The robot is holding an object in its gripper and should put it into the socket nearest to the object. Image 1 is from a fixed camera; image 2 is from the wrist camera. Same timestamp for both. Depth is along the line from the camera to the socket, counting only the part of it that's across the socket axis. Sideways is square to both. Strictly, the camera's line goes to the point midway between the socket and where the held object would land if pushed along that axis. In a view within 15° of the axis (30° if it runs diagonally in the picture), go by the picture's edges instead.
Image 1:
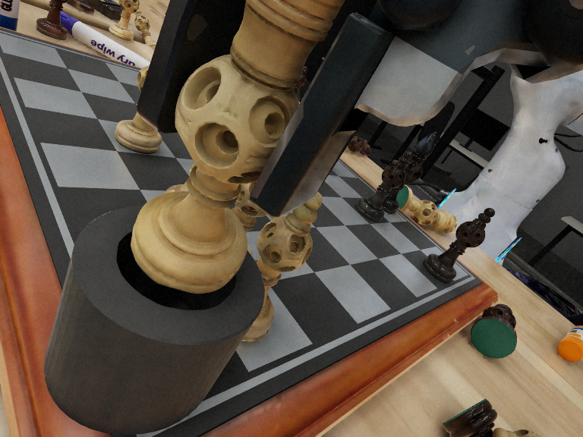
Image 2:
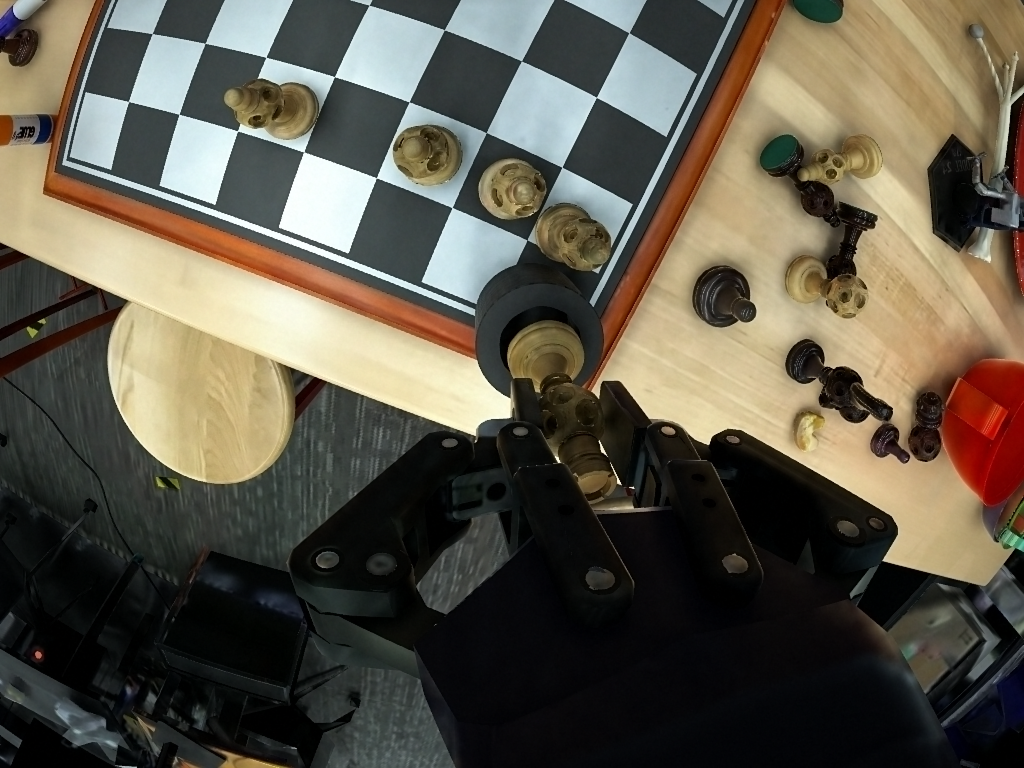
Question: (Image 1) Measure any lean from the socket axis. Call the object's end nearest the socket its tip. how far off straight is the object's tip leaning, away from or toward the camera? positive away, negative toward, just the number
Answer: +12.6°

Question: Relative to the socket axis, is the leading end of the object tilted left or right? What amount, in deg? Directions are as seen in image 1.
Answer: right, 1.1°

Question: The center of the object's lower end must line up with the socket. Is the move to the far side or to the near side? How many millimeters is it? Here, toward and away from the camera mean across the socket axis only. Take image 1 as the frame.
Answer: 0 mm
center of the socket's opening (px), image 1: [180, 262]
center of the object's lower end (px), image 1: [188, 248]
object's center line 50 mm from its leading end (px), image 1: [251, 101]
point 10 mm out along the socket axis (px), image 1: [192, 237]
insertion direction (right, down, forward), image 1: [-0.46, 0.77, 0.44]
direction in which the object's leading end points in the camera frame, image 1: [-0.43, 0.65, 0.63]
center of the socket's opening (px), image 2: [540, 346]
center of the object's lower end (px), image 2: [543, 351]
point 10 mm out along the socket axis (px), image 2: [544, 354]
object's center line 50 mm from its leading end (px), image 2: [573, 432]
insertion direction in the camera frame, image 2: [-0.08, -0.42, 0.90]
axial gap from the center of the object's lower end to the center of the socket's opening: 6 mm
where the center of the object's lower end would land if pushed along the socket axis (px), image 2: [541, 346]
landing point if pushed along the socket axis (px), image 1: [181, 263]

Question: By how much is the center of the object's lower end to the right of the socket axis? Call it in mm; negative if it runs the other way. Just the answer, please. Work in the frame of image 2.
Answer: 0
